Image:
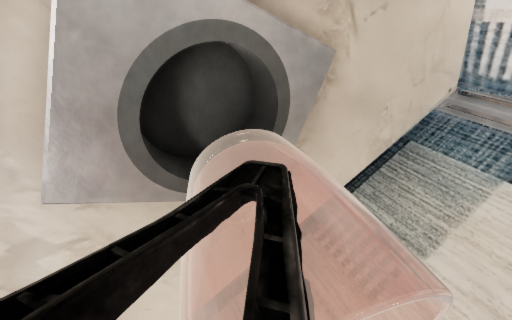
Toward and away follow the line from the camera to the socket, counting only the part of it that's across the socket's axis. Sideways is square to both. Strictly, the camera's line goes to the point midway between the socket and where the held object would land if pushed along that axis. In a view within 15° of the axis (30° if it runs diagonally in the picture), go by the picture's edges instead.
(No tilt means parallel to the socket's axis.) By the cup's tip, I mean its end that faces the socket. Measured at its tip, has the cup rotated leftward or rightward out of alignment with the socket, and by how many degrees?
Rightward, 12.7°
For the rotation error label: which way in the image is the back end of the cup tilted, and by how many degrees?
Left, 12.7°
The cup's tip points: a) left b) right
b
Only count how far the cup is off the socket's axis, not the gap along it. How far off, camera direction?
32 mm too far from the camera.
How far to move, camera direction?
32 mm toward the camera.
